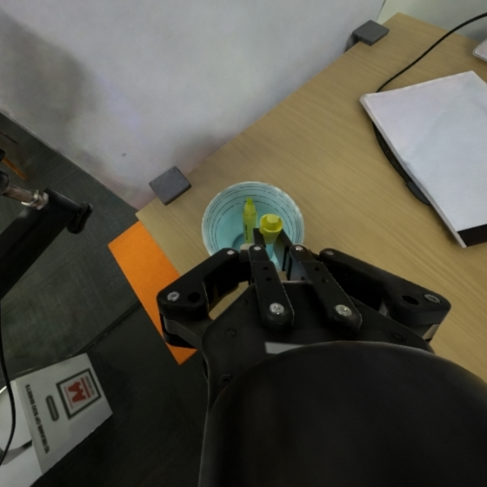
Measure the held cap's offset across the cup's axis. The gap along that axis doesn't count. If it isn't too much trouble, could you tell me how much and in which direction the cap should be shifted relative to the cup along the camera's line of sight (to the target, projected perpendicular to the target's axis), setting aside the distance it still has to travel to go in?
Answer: 11 mm away from the camera
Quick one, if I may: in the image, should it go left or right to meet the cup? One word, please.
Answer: left
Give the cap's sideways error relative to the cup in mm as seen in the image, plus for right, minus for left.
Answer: +16 mm
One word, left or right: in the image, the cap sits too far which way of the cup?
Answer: right
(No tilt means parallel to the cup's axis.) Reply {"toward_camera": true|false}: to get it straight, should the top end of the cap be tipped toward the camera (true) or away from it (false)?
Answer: {"toward_camera": true}
